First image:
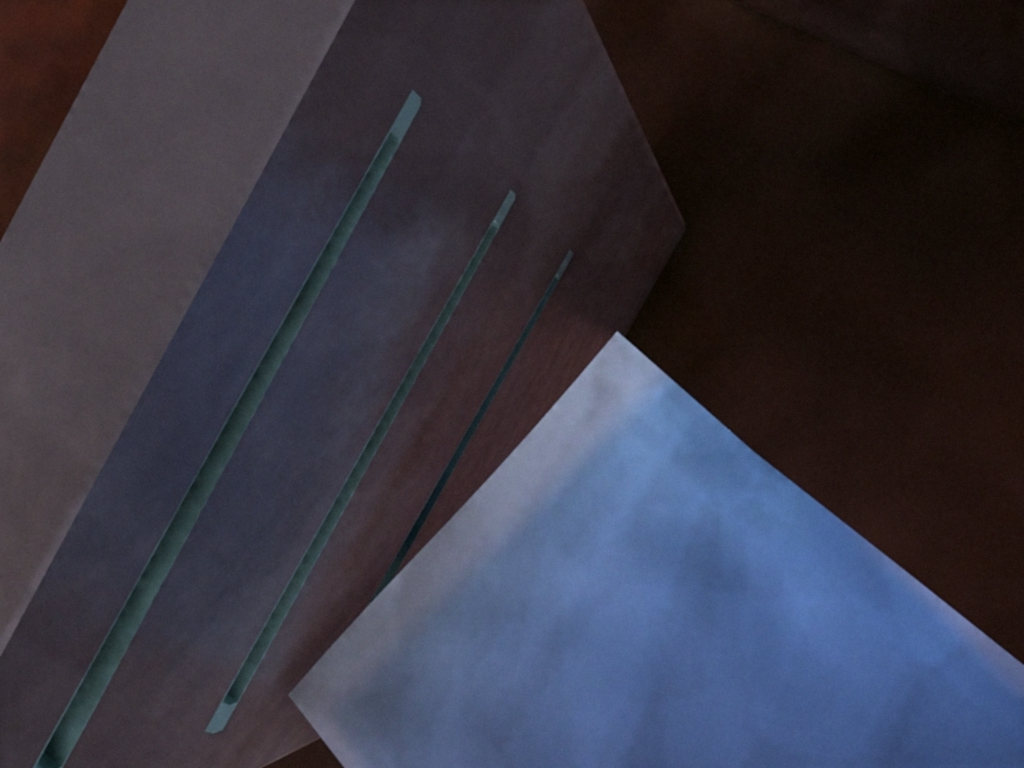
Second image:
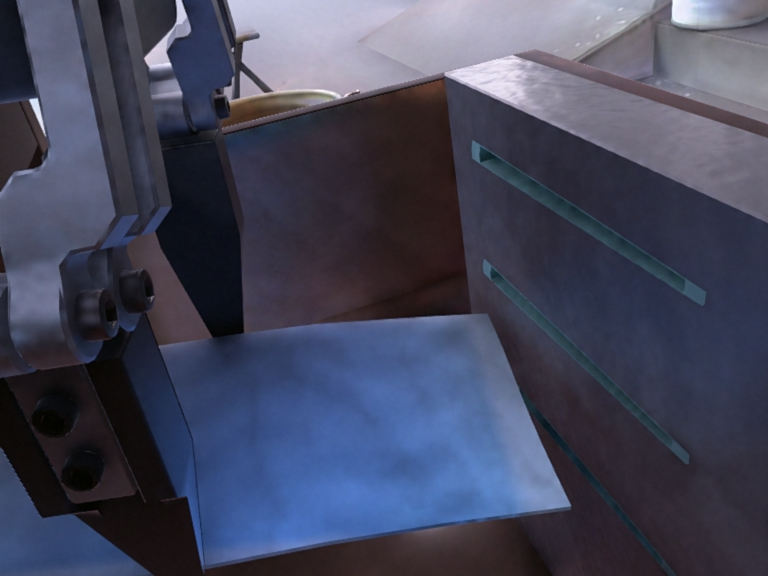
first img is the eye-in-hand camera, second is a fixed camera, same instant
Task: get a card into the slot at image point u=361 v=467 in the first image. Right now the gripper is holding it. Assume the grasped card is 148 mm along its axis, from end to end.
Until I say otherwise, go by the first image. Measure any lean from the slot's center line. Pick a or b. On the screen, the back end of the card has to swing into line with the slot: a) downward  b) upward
b

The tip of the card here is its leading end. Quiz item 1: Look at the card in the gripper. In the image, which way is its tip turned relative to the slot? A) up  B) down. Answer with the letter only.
A

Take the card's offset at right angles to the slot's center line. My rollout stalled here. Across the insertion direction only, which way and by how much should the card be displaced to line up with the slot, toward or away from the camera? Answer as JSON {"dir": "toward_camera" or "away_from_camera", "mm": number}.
{"dir": "toward_camera", "mm": 12.7}

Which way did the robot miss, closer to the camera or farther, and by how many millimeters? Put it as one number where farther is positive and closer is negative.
+12.7 mm

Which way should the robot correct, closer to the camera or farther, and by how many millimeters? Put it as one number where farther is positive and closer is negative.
-12.7 mm

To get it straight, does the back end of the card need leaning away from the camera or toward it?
Away from the camera

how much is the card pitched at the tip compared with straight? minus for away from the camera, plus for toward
-2°

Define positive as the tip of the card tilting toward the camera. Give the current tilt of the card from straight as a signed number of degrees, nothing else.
-2
